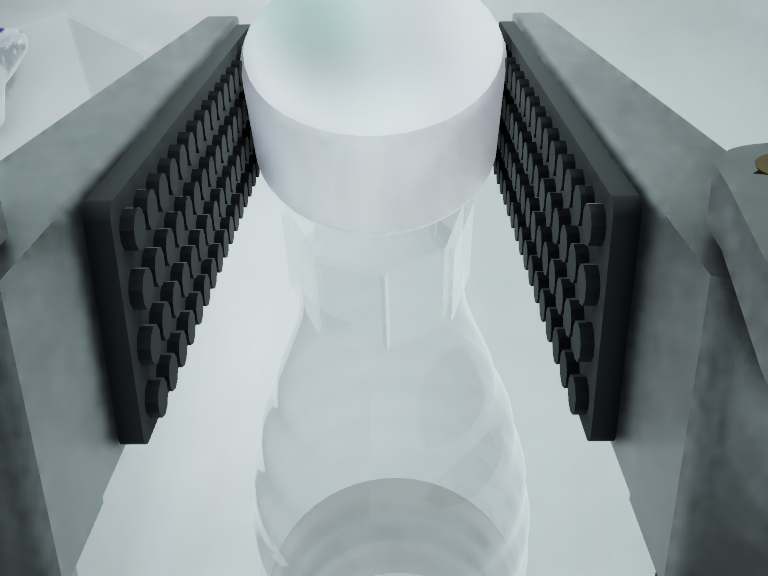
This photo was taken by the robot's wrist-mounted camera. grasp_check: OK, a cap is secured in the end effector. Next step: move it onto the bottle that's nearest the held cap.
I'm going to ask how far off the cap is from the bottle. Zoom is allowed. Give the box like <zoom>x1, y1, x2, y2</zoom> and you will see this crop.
<zoom>200, 0, 630, 430</zoom>
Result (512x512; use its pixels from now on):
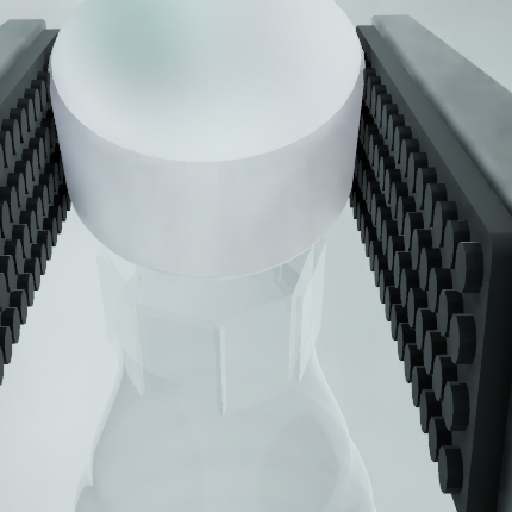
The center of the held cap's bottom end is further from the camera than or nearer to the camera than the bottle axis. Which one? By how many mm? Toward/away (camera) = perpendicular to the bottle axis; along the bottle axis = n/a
Further, 2.7 mm
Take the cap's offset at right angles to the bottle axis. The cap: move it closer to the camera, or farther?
Closer
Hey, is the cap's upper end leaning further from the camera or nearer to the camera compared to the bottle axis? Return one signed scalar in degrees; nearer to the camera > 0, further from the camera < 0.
7.0
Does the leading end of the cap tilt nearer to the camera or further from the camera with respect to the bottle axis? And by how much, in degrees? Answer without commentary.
Further, 7.0 degrees
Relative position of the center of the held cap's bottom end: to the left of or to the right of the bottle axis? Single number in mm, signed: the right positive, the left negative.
0.2
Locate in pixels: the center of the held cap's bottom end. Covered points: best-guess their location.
x=210, y=178
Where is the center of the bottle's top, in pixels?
x=210, y=248
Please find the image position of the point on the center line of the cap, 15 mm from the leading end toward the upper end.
x=207, y=78
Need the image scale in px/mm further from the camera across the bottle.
5.5
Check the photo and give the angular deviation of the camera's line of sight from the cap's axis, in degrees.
44.8 degrees
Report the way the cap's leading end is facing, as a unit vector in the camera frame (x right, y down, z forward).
[0.01, 0.59, 0.81]
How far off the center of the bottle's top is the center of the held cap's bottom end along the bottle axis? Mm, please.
8.6 mm
